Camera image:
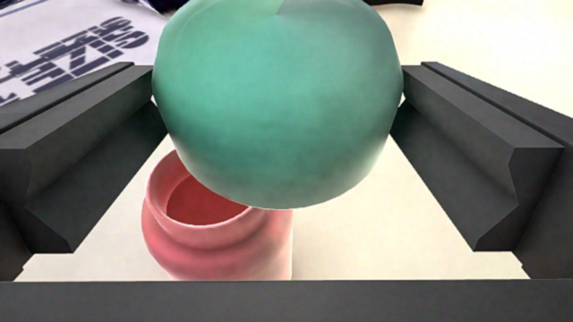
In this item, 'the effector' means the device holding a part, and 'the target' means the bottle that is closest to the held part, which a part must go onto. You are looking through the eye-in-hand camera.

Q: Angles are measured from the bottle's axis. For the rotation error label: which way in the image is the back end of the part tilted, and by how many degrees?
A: Left, 2°
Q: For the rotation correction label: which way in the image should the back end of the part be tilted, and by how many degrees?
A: Right, 2°
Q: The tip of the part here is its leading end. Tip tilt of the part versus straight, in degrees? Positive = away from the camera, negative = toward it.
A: +7°
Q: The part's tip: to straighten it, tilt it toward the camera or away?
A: Toward, by 7°.
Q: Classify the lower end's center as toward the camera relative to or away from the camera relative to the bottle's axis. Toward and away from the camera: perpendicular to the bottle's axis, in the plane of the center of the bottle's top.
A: Toward
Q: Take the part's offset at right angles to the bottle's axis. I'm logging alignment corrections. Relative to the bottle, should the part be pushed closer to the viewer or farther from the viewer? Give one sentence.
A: It should be pushed farther from the viewer.
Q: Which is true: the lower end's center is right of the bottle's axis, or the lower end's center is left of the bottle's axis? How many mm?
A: 32 mm right
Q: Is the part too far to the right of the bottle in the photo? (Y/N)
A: Y
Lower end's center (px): (279,121)
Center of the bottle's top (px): (208,178)
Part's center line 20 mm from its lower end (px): (277,78)
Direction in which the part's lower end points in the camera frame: [0.00, 0.54, 0.84]
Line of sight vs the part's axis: 40°
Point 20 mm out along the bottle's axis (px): (198,149)
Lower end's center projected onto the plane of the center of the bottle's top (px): (281,184)
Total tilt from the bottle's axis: 7°
